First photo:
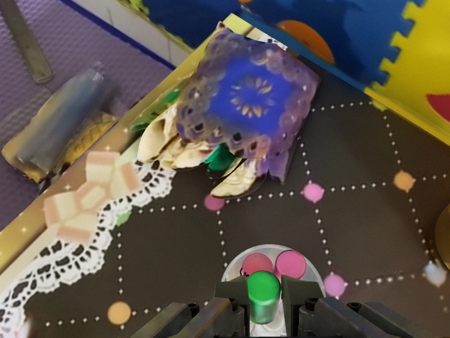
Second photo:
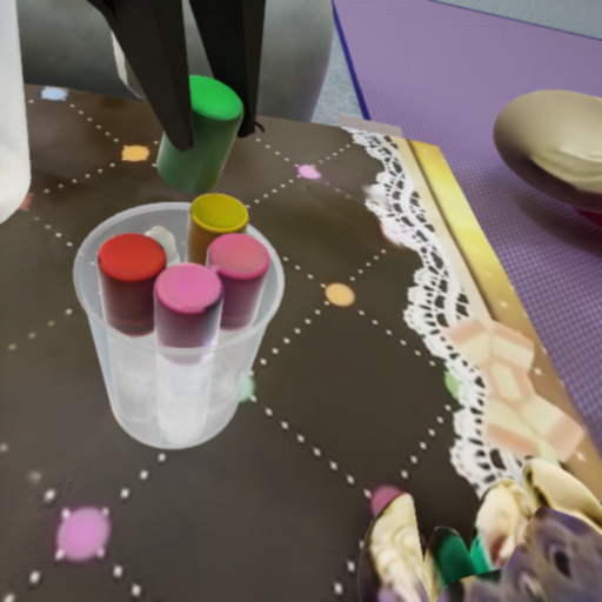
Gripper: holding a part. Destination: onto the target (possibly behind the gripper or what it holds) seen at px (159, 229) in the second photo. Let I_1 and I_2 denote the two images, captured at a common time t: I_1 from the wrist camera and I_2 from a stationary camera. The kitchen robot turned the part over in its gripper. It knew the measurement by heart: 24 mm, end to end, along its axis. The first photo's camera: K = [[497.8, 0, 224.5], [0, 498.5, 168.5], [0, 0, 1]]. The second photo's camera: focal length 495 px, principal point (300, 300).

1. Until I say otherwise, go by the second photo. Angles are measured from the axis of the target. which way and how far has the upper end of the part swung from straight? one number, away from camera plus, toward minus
-8°

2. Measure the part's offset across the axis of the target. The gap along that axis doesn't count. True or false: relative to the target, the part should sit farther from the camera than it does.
False

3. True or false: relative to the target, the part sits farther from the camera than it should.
True

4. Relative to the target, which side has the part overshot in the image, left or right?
Right

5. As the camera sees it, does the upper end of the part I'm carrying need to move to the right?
No

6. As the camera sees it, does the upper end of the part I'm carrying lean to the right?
Yes

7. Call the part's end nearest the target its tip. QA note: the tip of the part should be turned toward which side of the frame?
Right
